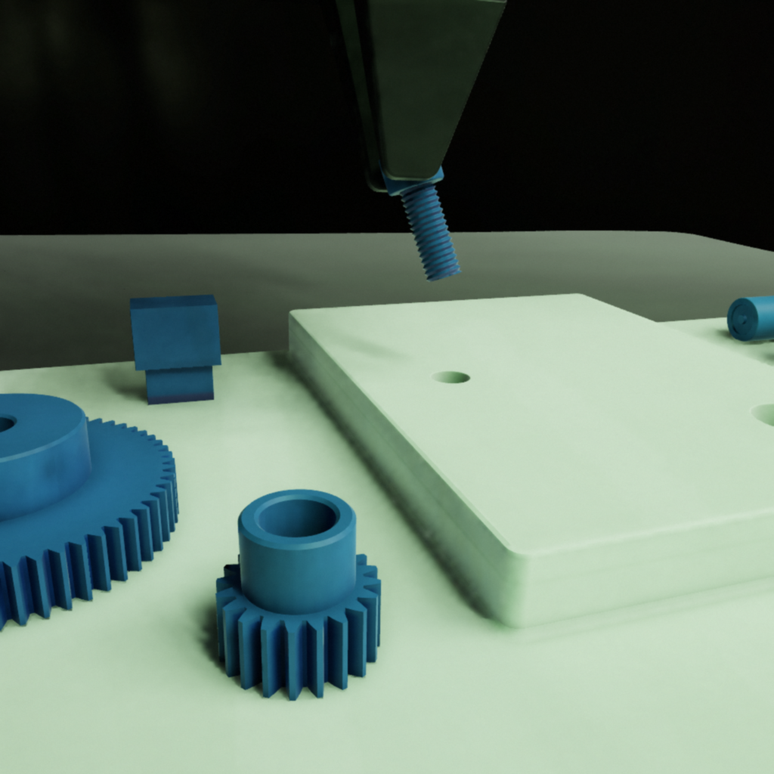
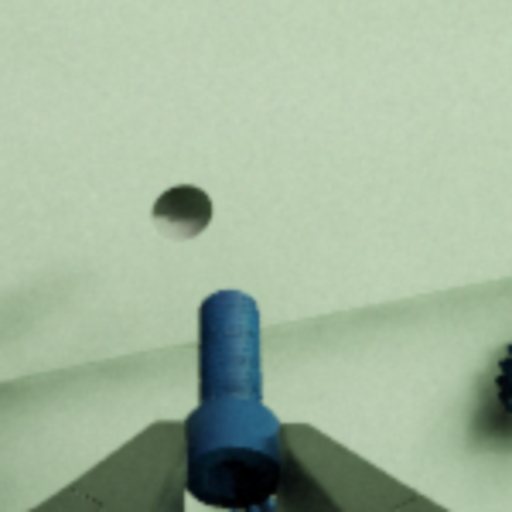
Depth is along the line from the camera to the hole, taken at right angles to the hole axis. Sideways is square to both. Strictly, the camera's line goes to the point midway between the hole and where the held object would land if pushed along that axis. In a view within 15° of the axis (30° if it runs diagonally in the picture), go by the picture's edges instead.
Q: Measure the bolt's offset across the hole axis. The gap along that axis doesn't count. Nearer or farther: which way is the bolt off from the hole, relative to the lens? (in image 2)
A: Farther
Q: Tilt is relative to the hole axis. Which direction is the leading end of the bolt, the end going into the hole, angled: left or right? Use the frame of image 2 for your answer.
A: right
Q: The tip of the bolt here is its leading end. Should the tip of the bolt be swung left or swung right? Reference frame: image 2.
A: It should be swung left.
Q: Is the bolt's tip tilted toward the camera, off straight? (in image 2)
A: Yes.
